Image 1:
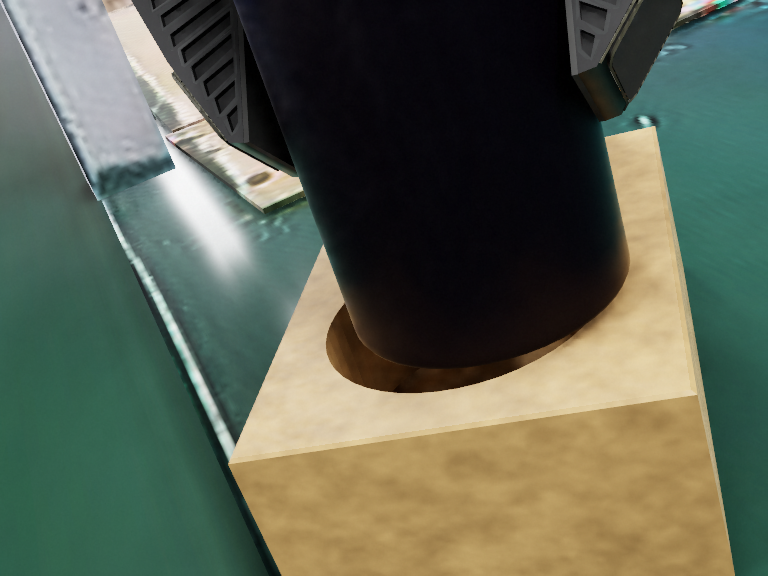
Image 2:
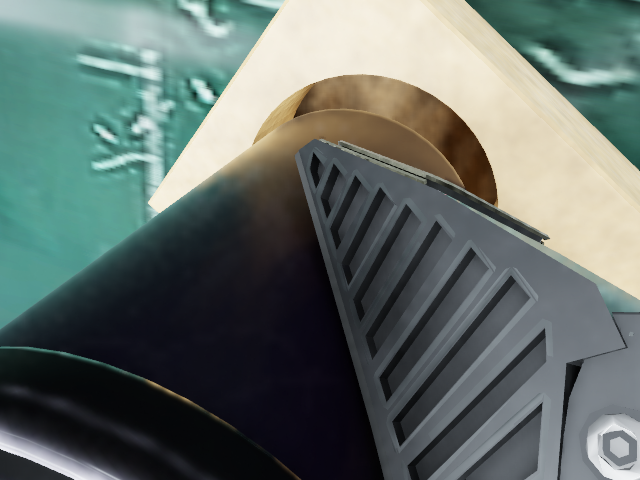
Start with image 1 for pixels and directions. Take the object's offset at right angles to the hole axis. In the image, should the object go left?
Yes
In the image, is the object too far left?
No
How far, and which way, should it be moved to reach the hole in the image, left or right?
7 mm left
